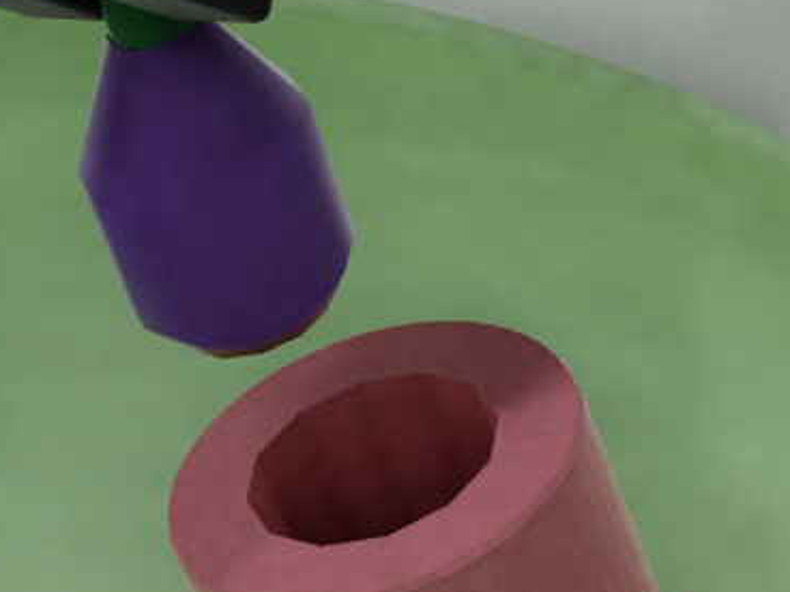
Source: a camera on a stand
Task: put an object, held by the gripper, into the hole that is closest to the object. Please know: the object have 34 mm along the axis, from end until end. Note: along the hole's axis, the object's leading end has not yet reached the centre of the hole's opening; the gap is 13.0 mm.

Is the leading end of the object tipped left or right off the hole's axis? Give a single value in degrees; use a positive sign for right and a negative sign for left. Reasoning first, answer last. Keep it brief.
Leading end at (255, 308)
20 mm back along its center line: (165, 61)
If it were straight, that would be at (154, 65)
The difference has a component of 11.4 px right
At about 15.84 px/mm, that's 11.4 / 15.84 = 0.7 mm
Its back end leans asin(0.7 / 20) = 2° that way, so its leading end points left
=> -2

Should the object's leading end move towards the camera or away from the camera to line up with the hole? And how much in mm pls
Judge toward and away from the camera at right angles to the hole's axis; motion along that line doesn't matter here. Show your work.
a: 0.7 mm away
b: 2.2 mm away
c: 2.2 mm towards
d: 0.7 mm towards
Leading end at (255, 308), hole at (372, 458)
Gap along the axis ≈ 13.0 mm
Pushed straight in, it lands at (318, 459)
Its miss has a component of 19.4 px away from the camera
Scale that way ≈ 8.74 px/mm
Offset = 19.4 / 8.74 = 2.2 mm
=> c

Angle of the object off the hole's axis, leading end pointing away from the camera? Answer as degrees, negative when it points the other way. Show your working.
If it were straight, the object would be seen about 56° from end-on
It's seen about 56° from end-on
Its back end leans 56 - 56 = 0°
=> 0
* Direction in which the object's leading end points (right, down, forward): [0.24, 0.77, 0.59]
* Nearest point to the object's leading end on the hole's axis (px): (310, 306)
